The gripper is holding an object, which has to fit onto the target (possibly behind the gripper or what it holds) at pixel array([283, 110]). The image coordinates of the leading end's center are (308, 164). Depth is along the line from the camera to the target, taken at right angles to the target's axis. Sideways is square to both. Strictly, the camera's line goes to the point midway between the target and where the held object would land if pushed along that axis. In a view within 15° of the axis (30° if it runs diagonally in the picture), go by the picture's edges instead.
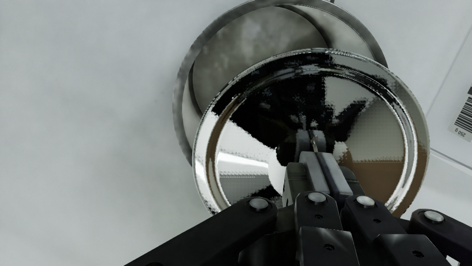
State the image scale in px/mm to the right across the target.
2.3
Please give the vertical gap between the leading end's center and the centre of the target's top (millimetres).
11 mm
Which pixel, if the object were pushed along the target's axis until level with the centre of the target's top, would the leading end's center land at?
(303, 154)
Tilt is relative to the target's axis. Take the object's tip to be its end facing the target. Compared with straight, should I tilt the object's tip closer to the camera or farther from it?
Farther from the camera.
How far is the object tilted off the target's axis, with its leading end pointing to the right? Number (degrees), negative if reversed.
7
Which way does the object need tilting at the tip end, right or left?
Left
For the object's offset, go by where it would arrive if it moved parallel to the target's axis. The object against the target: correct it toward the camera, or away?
toward the camera
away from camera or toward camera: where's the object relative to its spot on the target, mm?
away from camera, 23 mm
